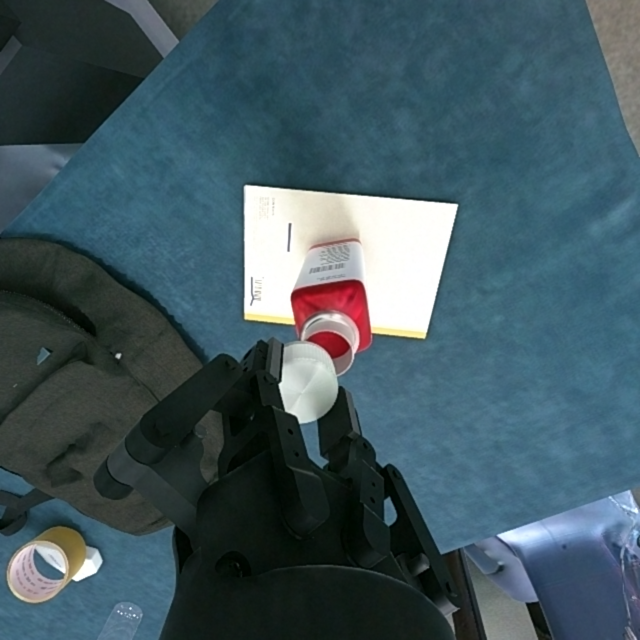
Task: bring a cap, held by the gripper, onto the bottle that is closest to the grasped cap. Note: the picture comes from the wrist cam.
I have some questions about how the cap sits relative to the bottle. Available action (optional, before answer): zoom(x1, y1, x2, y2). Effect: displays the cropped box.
zoom(190, 270, 390, 470)
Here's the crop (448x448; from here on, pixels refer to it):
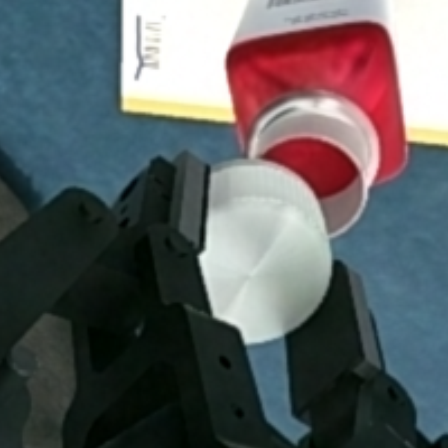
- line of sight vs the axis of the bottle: 31°
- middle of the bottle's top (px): (306, 189)

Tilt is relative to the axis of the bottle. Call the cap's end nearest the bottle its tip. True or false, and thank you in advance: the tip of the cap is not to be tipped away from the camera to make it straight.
True

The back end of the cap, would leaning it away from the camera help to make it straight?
Yes

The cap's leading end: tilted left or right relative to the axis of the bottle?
left

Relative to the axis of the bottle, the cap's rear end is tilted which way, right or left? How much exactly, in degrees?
right, 12°
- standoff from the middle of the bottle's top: 24.6 mm
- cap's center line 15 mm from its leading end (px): (248, 263)
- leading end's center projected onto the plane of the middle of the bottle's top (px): (255, 183)
